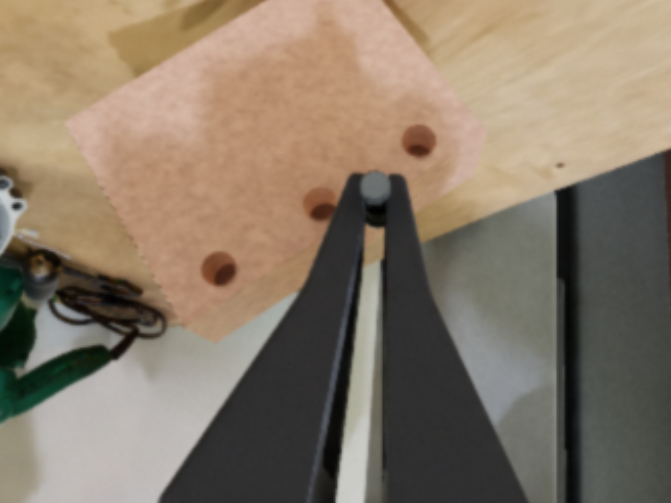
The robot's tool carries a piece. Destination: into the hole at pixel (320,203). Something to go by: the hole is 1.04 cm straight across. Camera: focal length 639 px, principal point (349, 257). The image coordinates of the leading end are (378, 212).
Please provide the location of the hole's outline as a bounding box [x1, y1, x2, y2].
[302, 186, 338, 220]
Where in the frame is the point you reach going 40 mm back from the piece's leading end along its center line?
(375, 185)
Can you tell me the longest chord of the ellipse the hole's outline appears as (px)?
36 px
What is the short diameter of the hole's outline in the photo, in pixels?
33 px
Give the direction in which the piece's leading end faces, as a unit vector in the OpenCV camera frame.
[0.06, 0.06, 1.00]
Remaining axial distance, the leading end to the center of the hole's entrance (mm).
23.6 mm
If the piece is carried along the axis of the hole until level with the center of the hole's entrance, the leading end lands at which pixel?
(380, 239)
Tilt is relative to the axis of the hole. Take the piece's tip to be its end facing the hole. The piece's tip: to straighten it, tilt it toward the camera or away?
Toward, by 11°.
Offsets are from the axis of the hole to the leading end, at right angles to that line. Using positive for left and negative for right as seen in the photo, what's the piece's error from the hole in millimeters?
-14.8 mm
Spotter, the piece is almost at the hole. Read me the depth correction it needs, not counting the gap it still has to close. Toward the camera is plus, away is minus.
-14.5 mm
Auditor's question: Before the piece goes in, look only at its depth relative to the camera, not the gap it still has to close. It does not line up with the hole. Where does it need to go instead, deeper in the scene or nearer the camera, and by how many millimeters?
Deeper in the scene, 14.5 mm
